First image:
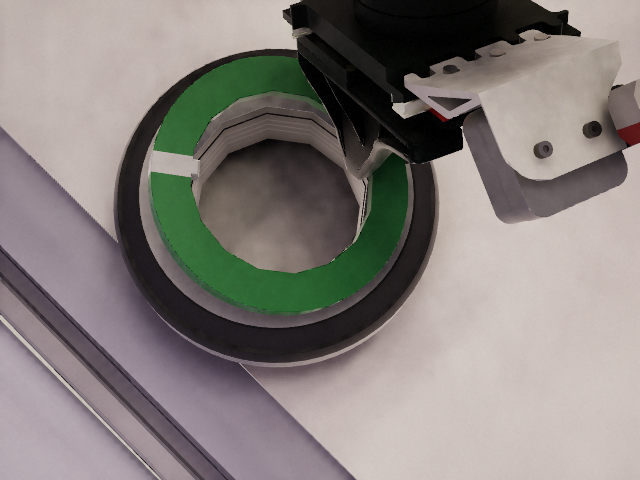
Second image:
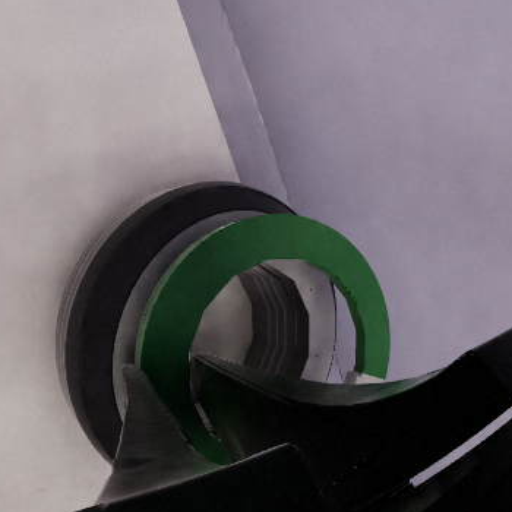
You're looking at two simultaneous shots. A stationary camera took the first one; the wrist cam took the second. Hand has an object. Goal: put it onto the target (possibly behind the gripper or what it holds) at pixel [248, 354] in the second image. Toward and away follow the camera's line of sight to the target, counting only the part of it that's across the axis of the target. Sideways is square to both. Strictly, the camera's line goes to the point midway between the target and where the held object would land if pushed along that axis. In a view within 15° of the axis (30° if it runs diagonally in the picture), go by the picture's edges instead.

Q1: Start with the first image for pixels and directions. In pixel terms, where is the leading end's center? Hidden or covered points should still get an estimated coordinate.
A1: [278, 186]
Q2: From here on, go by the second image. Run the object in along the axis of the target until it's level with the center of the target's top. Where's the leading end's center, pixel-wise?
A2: [249, 348]
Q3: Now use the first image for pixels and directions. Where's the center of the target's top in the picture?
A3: [276, 191]
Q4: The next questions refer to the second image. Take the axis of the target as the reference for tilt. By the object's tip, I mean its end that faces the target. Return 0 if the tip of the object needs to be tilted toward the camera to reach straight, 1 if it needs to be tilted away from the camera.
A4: 0
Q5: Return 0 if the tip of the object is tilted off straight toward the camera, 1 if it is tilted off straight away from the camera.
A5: 1
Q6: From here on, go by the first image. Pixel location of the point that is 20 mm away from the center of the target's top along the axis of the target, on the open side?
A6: [276, 180]
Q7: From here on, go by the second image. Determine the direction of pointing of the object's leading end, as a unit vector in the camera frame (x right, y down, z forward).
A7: [-0.49, 0.03, 0.87]
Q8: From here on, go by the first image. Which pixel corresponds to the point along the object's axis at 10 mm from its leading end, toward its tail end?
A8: [283, 181]
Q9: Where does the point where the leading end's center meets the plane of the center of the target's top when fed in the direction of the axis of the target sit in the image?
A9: [278, 197]
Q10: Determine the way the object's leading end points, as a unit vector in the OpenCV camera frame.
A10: [-0.28, 0.21, 0.94]
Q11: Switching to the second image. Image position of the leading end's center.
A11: [275, 357]
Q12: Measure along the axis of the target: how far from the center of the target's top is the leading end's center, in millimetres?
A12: 18 mm
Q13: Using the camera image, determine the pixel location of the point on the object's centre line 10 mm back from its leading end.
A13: [287, 362]
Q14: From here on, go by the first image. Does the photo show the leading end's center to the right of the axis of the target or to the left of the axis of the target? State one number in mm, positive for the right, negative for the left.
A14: 1
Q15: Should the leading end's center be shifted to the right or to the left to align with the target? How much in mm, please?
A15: left, 1 mm
